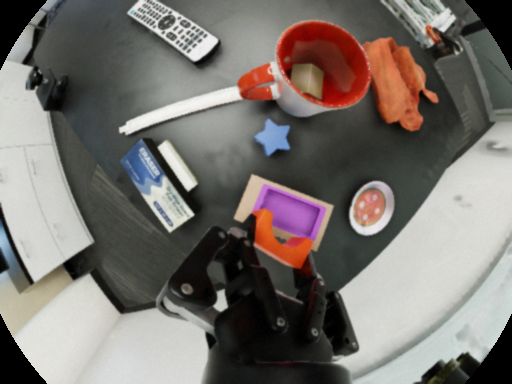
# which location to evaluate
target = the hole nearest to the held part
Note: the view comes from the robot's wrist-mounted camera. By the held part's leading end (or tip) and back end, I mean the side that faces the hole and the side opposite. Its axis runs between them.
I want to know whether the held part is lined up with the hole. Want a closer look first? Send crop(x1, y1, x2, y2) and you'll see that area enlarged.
crop(200, 150, 350, 300)
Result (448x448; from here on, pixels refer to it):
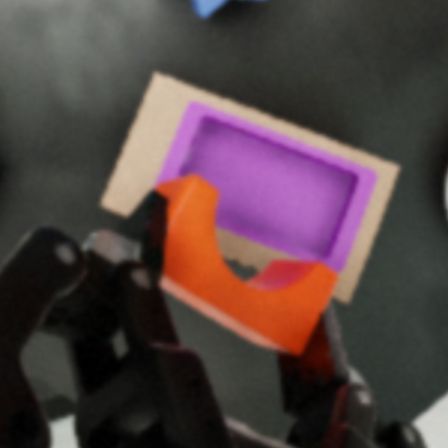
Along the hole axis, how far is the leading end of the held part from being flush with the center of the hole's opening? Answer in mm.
Can't tell exactly when looking along the axis: probably 21 to 44 mm. A look from the side would help.
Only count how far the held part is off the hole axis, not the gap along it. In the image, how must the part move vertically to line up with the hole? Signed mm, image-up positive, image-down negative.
+27.9 mm
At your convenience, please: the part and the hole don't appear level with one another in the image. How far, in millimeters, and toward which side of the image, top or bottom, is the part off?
Toward the bottom, 27.9 mm
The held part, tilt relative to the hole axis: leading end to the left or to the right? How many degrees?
27° left
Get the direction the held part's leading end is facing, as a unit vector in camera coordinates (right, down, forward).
[-0.36, 0.18, 0.92]
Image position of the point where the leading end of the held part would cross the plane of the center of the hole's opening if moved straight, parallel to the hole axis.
(210, 260)
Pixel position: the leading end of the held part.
(208, 266)
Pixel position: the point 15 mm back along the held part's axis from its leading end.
(229, 268)
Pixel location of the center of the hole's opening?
(266, 186)
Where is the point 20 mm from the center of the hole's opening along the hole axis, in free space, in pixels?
(269, 183)
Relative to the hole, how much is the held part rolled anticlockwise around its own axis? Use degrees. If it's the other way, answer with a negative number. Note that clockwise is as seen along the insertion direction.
-10
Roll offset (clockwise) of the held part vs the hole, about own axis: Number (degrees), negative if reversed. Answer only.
10
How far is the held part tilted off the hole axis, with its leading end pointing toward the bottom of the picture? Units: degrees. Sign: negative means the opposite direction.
2
